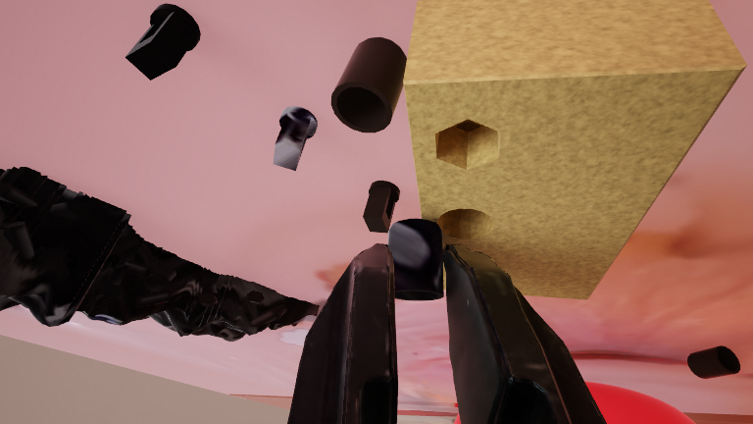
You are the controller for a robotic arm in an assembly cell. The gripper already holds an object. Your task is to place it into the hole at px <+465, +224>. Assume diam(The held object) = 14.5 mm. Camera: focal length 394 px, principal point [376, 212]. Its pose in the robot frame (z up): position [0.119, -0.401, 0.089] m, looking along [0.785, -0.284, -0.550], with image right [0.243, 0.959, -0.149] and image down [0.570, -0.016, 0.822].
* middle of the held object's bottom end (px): [415, 222]
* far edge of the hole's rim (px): [462, 239]
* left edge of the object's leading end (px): [391, 222]
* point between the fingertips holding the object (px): [414, 249]
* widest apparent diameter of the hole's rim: 57 px
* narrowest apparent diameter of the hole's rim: 30 px
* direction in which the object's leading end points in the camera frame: [0.04, -0.92, 0.38]
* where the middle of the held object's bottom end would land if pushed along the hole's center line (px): [415, 218]

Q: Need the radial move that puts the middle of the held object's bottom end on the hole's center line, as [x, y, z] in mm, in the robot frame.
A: [3.3, 13.2, 0.0]

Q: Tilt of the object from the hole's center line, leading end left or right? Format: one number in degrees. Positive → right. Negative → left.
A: -5

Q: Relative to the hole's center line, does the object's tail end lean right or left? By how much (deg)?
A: right, 5 deg

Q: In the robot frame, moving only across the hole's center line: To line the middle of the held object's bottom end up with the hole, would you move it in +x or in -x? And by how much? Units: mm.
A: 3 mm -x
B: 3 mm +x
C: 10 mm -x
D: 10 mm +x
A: B

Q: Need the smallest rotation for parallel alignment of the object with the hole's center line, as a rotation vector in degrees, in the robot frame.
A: [3, -12, 0]

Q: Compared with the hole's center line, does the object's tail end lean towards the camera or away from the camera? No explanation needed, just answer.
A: away

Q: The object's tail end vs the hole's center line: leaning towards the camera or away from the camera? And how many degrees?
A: away, 12 deg

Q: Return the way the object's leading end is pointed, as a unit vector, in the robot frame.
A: [-0.21, -0.05, -0.98]

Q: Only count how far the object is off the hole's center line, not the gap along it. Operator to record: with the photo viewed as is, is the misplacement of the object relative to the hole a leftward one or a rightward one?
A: Leftward

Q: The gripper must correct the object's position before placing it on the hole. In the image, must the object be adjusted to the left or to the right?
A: To the right

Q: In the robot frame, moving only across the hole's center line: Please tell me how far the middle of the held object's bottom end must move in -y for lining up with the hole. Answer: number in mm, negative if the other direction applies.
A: -13
